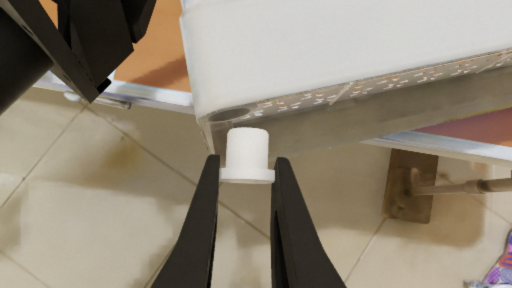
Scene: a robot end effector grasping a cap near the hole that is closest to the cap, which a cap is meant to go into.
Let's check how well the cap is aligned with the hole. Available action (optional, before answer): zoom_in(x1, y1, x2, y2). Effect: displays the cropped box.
zoom_in(160, 70, 290, 200)
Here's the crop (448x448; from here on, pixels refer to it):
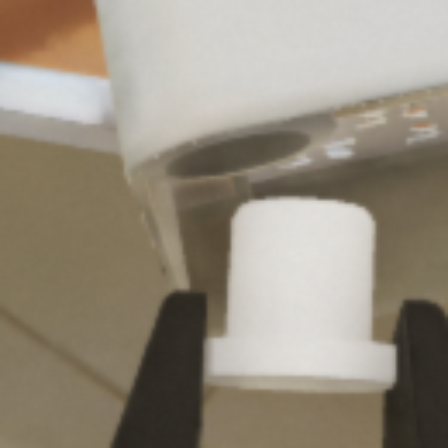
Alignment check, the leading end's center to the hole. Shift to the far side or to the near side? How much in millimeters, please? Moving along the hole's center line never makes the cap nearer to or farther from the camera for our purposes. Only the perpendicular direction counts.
0.0 mm
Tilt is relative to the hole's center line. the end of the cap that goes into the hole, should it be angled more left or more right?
left
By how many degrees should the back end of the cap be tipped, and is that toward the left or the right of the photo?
15°, toward the right.
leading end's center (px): (303, 210)
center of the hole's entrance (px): (238, 154)
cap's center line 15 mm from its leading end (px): (297, 374)
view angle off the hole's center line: 78 deg
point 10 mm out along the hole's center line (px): (261, 259)
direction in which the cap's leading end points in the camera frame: [0.04, -0.99, 0.15]
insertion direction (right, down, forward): [-0.22, -0.97, 0.13]
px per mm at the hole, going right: 10.9
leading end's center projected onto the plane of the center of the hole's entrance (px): (288, 143)
